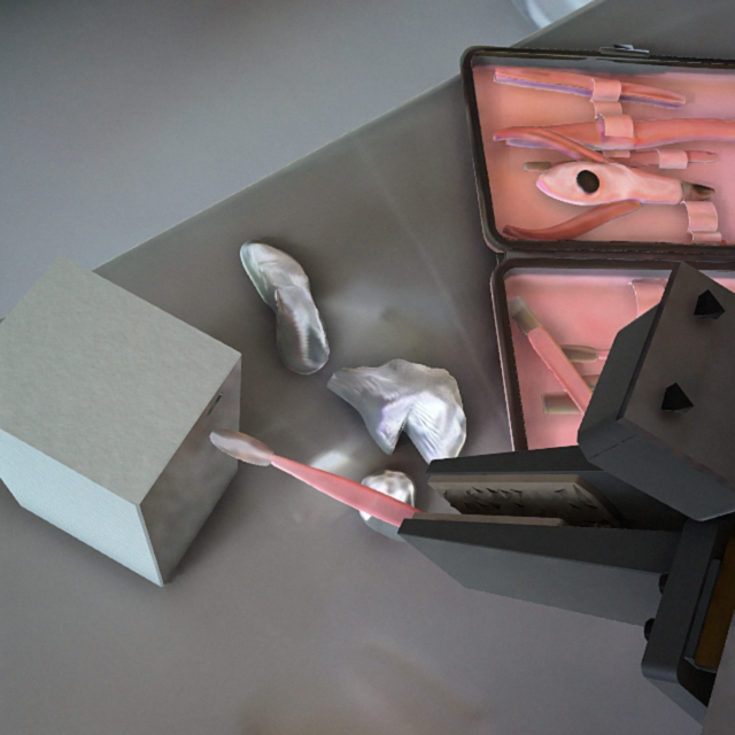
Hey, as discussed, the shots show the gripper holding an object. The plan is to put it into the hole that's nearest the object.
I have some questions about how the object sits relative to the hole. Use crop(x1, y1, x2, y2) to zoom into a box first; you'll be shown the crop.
crop(120, 360, 310, 550)
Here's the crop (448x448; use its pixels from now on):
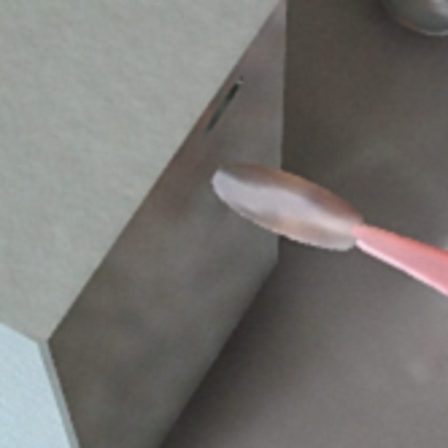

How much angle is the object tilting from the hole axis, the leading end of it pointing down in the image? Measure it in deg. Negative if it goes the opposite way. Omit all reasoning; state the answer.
6

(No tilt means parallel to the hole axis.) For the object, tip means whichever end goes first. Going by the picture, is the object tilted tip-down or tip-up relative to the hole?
tip-down

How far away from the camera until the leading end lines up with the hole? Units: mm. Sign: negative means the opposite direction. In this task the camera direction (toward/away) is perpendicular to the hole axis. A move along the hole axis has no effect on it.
-5.4
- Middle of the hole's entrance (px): (223, 106)
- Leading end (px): (215, 174)
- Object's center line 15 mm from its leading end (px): (347, 229)
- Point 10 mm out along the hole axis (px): (307, 153)
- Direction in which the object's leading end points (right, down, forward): [-0.92, -0.38, 0.01]
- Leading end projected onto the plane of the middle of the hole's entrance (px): (201, 166)
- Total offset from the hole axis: 8.5 mm
